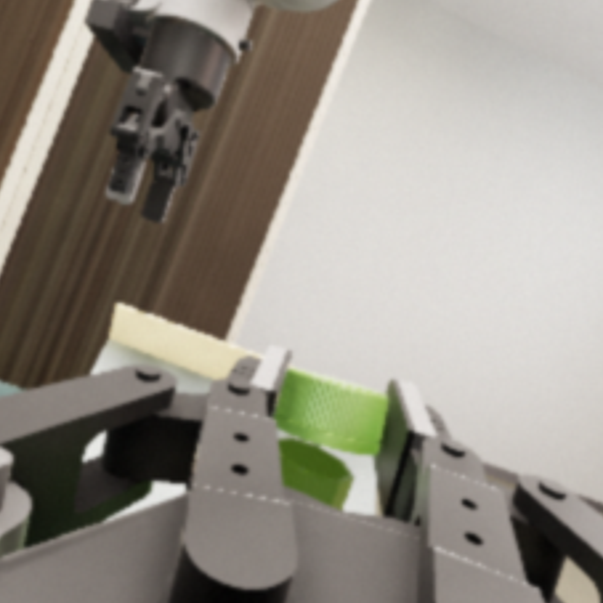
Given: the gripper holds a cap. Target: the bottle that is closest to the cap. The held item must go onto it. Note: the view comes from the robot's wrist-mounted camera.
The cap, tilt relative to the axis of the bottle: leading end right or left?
right
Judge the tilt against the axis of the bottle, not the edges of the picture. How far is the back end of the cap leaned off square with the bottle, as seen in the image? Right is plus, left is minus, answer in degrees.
-8°
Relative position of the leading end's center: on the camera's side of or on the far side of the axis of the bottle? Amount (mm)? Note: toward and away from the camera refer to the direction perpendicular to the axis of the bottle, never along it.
Can't tell exactly from this view: somewhere between 6 mm to the camera's side and 4 mm to the far side. A closer look or another angle would help.
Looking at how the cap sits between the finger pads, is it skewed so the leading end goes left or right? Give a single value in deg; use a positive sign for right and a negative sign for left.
0
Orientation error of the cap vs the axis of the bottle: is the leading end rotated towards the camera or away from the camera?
towards
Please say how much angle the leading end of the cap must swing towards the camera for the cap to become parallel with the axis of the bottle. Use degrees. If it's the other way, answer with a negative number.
-8
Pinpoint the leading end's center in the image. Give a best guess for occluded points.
(324, 437)
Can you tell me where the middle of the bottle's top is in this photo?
(313, 458)
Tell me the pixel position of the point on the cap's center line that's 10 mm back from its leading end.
(333, 401)
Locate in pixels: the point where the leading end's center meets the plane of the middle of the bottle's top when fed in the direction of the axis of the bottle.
(315, 461)
